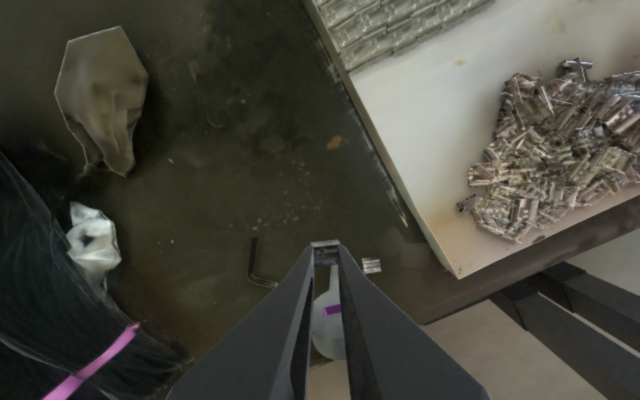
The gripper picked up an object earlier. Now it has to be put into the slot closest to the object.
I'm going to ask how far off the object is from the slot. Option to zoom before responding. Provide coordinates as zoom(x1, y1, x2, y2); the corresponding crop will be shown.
zoom(270, 210, 410, 350)
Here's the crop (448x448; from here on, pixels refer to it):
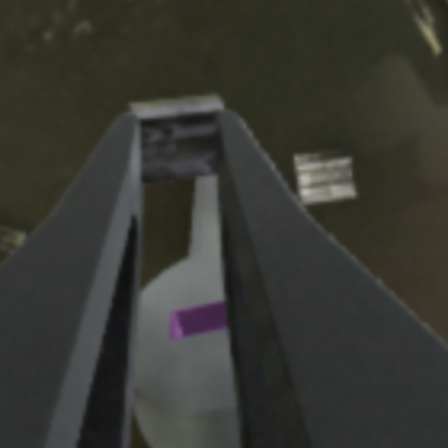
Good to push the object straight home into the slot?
No. Swing the object's rear end 14° left and 4° to the far side, pivoting on its leading end. Roll it 12° clockwise, as seen from its rear end. Then push it straight in.
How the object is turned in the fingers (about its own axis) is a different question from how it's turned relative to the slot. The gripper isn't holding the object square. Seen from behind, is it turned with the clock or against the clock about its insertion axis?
It's turned against the clock.
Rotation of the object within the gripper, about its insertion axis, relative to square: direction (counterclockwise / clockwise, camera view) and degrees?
counterclockwise, 11°
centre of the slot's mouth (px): [222, 314]
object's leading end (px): [178, 175]
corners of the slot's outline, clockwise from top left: [175, 312], [268, 291], [272, 316], [174, 338]
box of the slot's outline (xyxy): [174, 291, 272, 338]
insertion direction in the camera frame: [0.28, 0.94, 0.17]
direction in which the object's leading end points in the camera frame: [0.04, 0.98, 0.22]
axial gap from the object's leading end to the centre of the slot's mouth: 28 mm
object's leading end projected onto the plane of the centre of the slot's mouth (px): [222, 316]
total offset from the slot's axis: 0 mm
